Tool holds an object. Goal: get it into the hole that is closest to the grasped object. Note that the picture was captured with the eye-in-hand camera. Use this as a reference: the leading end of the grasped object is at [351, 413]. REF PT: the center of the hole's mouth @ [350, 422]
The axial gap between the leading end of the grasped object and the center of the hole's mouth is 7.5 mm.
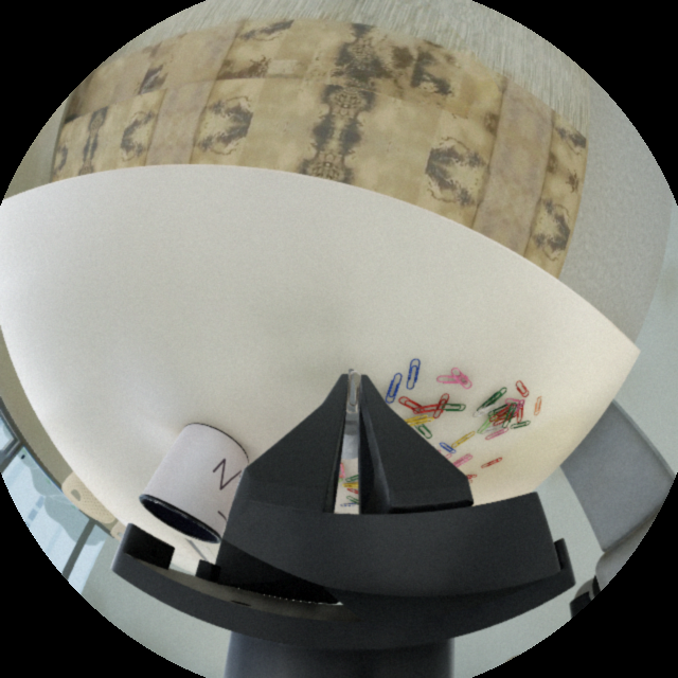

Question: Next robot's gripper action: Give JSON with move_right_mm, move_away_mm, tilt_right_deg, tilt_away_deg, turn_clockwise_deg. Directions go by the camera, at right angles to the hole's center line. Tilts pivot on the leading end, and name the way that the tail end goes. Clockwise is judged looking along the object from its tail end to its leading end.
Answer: {"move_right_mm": -0.2, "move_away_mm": 0.8, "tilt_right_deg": -1, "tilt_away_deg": 0, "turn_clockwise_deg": -16}

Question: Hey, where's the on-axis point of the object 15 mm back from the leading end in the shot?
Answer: [353, 391]

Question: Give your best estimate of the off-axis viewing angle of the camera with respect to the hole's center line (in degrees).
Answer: 44.8

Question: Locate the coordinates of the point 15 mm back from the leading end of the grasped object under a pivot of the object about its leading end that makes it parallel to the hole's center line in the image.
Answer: [353, 391]

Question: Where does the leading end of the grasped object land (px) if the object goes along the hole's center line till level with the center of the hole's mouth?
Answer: [350, 423]
